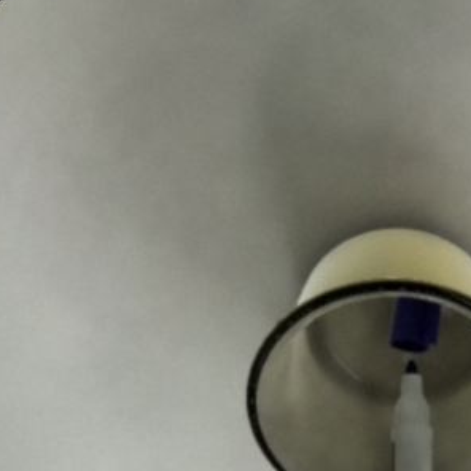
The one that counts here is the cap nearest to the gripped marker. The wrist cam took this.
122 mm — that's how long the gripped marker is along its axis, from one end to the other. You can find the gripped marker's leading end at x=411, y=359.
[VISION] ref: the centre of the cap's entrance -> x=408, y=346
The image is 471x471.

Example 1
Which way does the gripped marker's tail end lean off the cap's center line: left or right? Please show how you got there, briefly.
Leading end at x=411, y=359
30 mm back along its center line: x=412, y=433
If it were straight, that would be at x=400, y=434
The difference has a component of 11.5 px right
At about 2.71 px/mm, that's 11.5 / 2.71 = 4.2 mm
Its tail end leans asin(4.2 / 30) = 8° that way, so its leading end points left
Answer: Right
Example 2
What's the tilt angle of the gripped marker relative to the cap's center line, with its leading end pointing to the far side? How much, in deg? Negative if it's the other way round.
+7
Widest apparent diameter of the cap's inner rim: 35 px
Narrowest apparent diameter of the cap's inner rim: 11 px
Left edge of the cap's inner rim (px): x=391, y=343
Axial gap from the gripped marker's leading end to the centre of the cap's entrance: 4.6 mm
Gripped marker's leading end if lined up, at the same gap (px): x=407, y=357
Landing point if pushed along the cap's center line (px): x=412, y=348
